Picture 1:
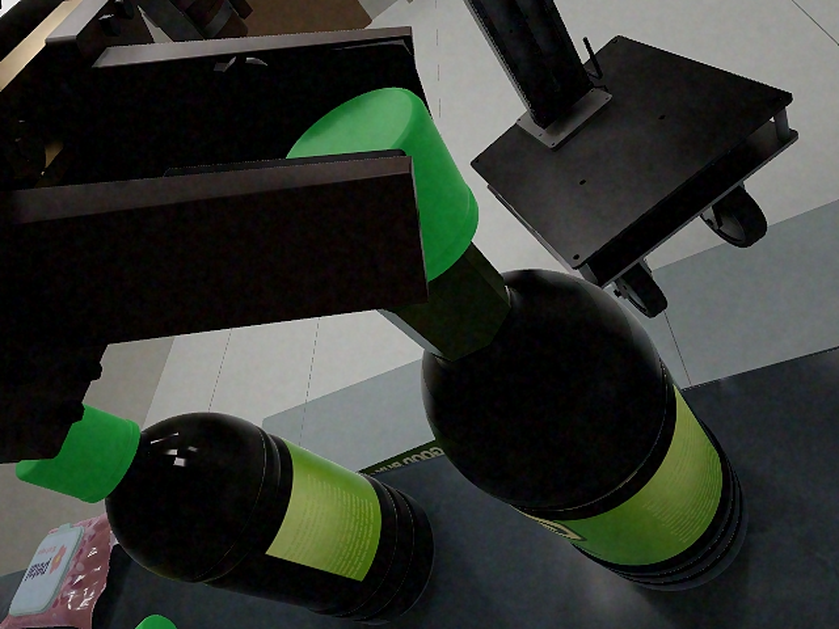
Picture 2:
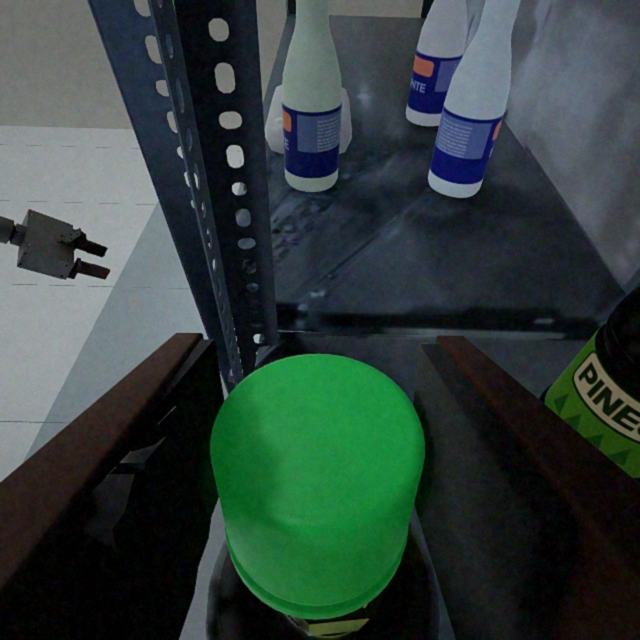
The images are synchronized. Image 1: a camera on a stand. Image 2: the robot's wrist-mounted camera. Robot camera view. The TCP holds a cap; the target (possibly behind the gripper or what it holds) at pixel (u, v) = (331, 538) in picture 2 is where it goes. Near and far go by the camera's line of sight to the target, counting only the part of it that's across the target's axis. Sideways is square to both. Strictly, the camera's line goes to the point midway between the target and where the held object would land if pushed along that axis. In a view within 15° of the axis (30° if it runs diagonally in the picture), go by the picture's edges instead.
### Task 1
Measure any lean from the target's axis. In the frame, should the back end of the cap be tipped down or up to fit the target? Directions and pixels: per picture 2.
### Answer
down
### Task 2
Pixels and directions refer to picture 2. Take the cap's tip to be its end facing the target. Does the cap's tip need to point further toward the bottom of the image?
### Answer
No
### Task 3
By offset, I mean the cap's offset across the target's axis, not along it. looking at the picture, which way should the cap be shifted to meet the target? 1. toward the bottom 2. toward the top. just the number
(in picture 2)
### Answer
1
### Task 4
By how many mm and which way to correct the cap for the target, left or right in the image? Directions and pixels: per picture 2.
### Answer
2.7 mm right
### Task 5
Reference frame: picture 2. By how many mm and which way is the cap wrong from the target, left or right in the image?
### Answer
2.7 mm left
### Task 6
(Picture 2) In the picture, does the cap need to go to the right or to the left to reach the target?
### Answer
It needs to go to the right.
